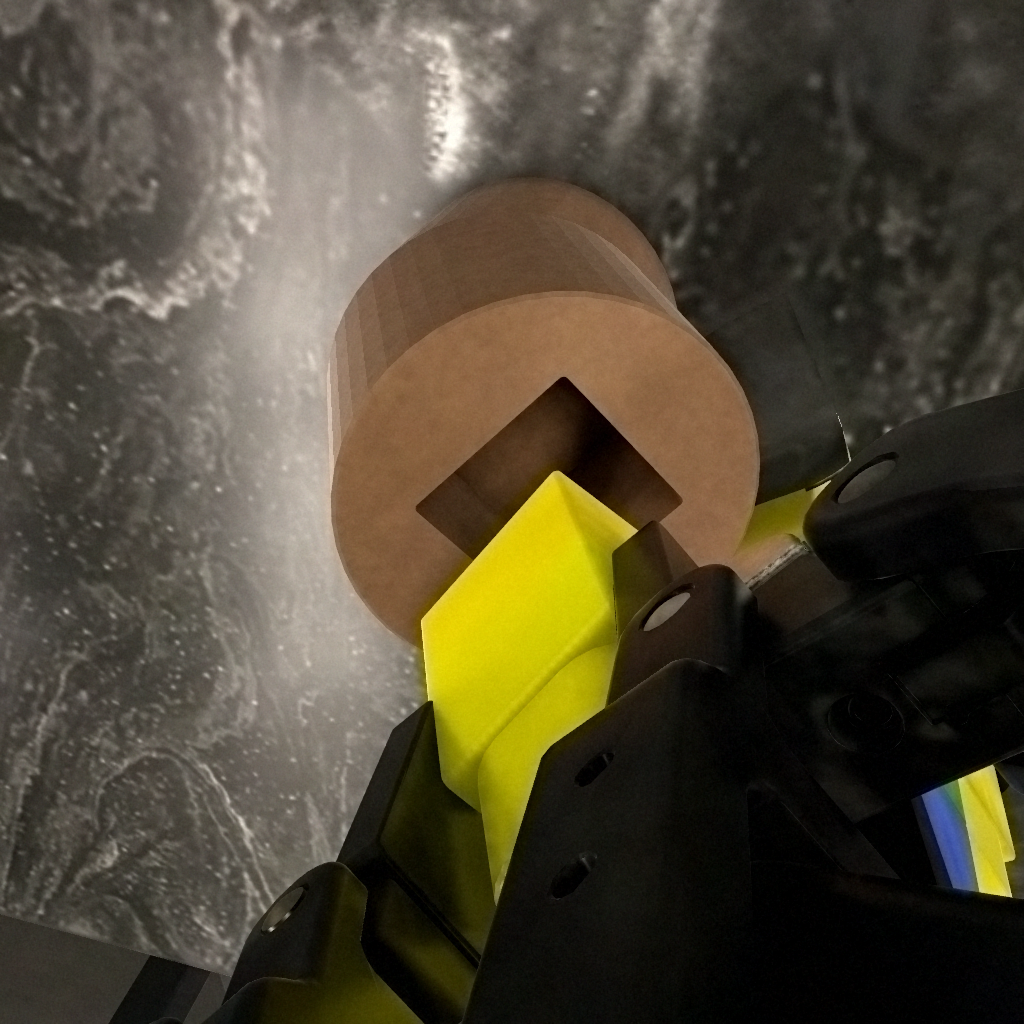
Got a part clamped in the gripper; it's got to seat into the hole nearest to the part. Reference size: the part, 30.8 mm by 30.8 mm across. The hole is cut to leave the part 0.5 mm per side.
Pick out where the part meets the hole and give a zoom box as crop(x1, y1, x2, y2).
crop(370, 270, 860, 760)
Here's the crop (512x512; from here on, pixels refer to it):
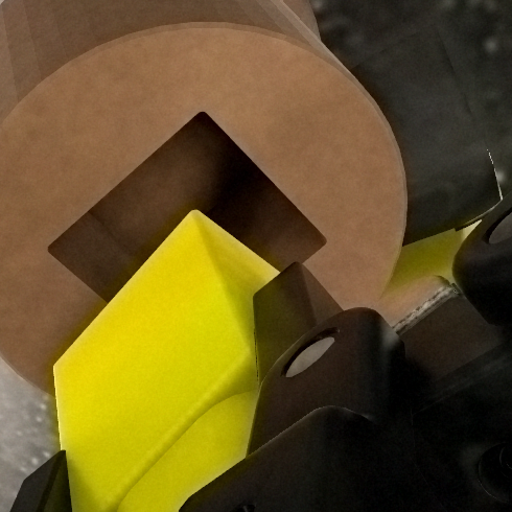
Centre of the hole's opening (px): [190, 245]
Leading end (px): [203, 346]
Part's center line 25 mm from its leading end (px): [238, 449]
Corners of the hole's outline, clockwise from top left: [44, 249], [202, 108], [329, 241], [179, 364]
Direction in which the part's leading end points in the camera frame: [-0.13, -0.42, 0.90]
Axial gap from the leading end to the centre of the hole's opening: 19.4 mm
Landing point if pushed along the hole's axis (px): [177, 277]
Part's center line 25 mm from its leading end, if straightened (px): [245, 461]
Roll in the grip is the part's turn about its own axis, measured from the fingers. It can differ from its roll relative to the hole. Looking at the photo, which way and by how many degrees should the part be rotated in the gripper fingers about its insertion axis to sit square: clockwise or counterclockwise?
clockwise, 9°
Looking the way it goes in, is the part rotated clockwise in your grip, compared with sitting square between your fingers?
No
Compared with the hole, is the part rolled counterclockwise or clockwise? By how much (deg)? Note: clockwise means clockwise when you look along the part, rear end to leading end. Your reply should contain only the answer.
Counterclockwise, 7 degrees
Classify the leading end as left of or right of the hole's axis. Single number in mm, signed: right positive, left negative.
-3.7
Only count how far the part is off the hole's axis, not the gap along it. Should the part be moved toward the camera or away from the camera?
toward the camera
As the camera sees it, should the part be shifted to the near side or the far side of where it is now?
the near side
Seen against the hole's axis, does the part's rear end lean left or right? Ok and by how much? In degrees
Left, 1 degree
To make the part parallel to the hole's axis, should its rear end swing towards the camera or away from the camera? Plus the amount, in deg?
Away, 5 degrees
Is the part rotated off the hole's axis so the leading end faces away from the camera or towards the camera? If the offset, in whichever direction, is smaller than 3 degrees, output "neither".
Away
